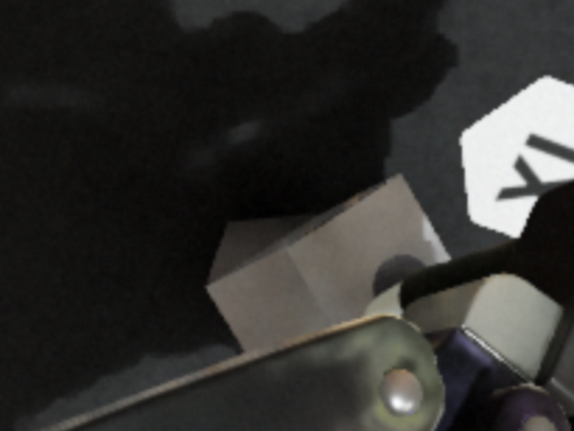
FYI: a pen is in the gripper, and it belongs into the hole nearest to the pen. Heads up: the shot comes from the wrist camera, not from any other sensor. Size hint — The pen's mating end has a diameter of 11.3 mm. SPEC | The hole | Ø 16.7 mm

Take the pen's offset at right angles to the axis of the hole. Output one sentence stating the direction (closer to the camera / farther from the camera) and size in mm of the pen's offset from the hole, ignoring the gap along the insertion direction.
The pen is 11 mm closer to the camera.
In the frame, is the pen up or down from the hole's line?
It's down from the line in the frame.
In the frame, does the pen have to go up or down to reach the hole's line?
It has to go up in the frame.
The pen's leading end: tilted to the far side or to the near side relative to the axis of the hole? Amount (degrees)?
1° to the far side
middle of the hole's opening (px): (406, 293)
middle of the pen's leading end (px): (372, 313)
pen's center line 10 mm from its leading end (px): (400, 305)
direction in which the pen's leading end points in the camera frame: [-0.49, 0.16, 0.85]
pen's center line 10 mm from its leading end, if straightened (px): (401, 303)
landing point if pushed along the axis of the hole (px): (367, 315)
